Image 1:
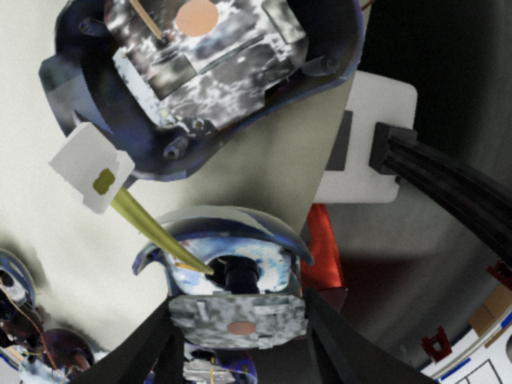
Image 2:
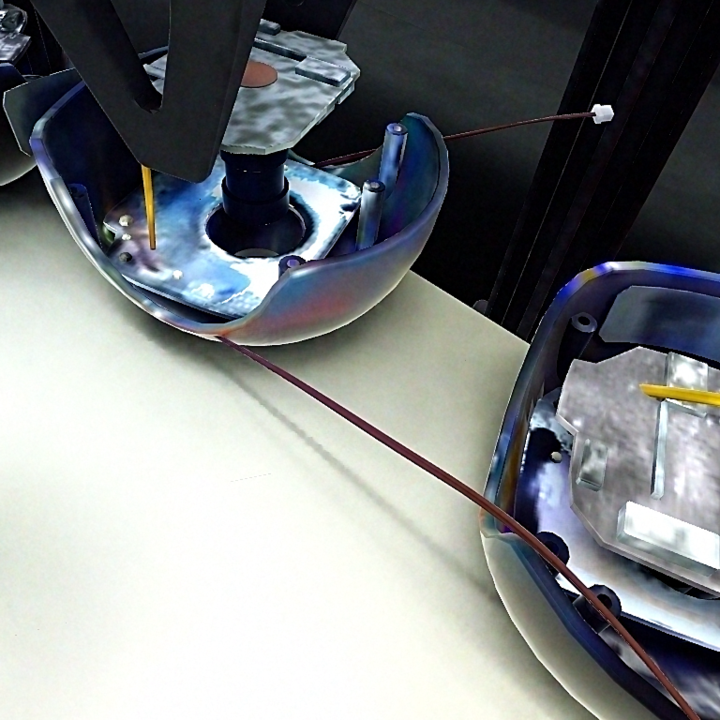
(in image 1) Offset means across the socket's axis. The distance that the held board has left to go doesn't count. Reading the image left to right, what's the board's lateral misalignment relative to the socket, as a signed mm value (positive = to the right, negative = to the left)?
+5.8 mm
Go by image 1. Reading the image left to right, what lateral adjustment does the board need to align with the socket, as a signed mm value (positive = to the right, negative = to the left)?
-5.8 mm
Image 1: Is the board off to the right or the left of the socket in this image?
The right
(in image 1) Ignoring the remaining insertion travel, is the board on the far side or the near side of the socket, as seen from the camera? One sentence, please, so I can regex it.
It is on the near side.
